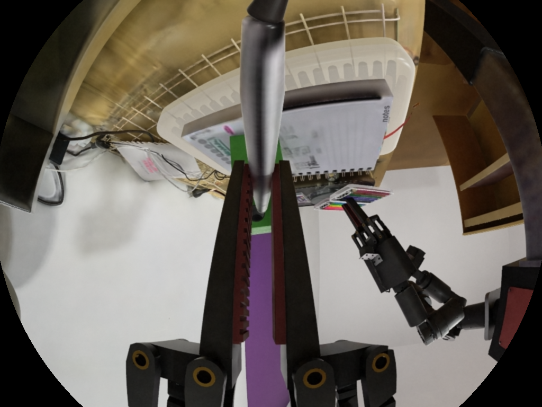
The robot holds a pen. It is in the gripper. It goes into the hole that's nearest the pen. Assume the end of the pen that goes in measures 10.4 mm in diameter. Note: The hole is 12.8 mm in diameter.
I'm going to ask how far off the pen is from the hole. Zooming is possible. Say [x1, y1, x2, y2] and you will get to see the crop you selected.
[210, 170, 310, 270]
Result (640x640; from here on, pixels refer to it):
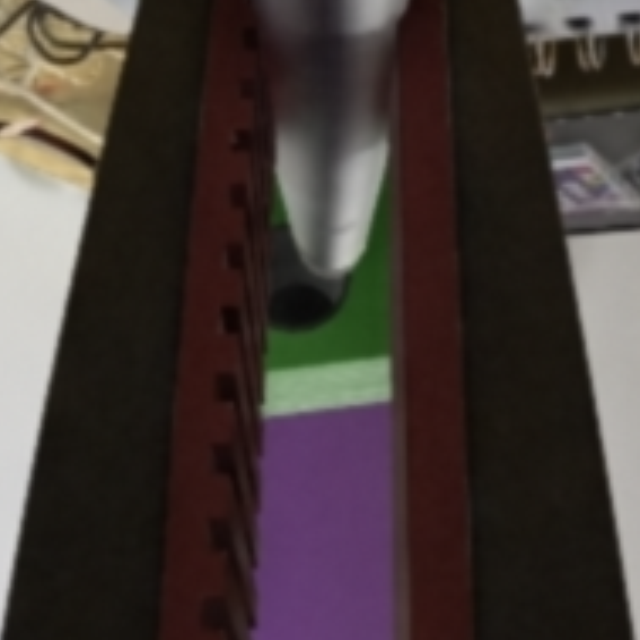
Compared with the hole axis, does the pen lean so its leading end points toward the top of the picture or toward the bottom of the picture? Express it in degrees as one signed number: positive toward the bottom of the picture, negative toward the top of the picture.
1
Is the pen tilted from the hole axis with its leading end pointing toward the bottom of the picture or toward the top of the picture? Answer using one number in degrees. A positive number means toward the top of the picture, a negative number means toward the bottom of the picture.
-1
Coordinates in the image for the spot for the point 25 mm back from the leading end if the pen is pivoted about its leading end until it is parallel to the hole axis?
x=332, y=197
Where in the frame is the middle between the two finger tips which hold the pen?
x=331, y=78
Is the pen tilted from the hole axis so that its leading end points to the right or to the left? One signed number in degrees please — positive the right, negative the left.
1
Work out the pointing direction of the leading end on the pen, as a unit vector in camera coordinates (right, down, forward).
[-0.04, 0.26, 0.96]
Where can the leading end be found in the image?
x=330, y=250
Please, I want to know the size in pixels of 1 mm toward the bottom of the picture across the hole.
7.6
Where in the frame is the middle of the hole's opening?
x=293, y=276
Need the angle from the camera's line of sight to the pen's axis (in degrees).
14
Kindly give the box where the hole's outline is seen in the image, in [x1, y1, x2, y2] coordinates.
[243, 227, 344, 326]
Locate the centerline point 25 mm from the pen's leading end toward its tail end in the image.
x=329, y=193
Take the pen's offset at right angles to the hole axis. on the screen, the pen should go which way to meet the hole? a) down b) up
a
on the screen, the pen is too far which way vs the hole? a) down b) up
b
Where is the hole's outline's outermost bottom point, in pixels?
x=293, y=326
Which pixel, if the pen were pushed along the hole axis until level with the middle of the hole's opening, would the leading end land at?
x=330, y=263
